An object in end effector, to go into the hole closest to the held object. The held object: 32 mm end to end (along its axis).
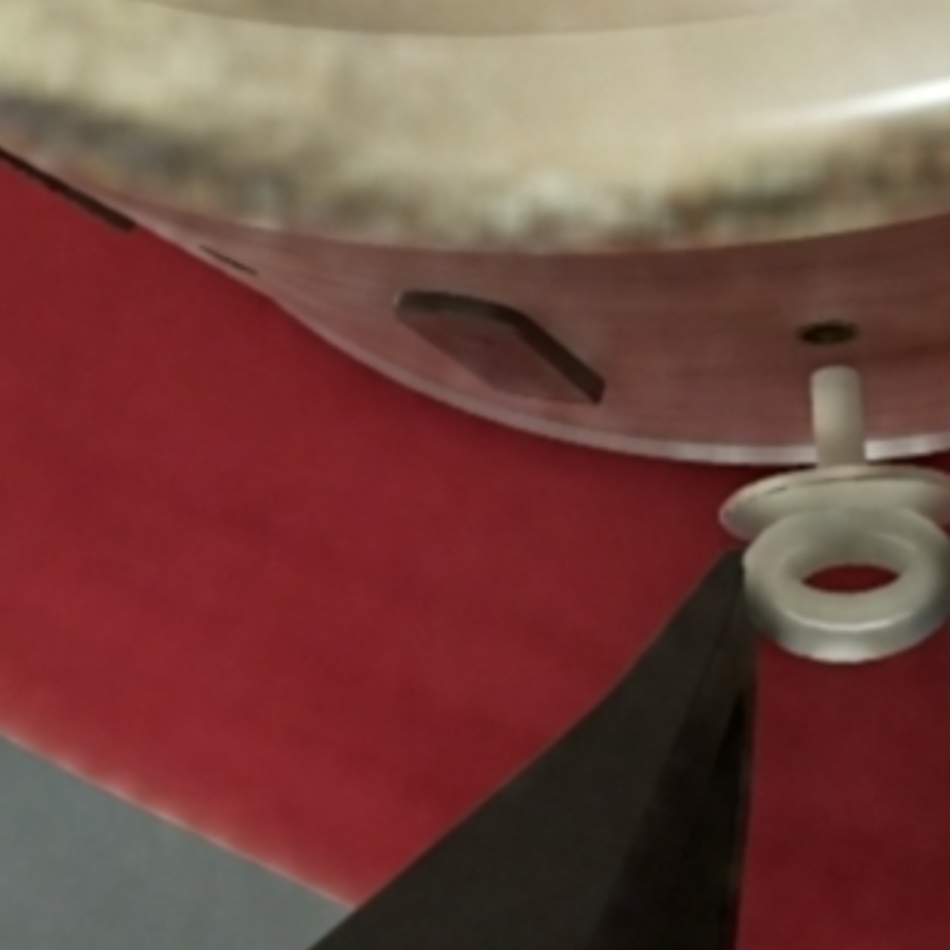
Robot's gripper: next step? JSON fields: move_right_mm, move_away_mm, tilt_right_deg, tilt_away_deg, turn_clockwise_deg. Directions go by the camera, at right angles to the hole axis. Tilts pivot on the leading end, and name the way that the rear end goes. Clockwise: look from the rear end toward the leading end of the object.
{"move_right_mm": -0.5, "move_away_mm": -0.4, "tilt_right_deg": 0, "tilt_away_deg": 5, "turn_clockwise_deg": 0}
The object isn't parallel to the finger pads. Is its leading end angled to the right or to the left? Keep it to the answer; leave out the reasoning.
Left
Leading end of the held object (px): x=835, y=376
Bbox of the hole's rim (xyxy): [801, 326, 853, 344]
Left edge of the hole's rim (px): x=801, y=337
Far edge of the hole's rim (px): x=828, y=344
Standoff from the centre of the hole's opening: 5 mm
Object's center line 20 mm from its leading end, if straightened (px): x=847, y=550
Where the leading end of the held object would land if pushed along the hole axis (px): x=832, y=336
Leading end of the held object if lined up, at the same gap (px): x=830, y=375
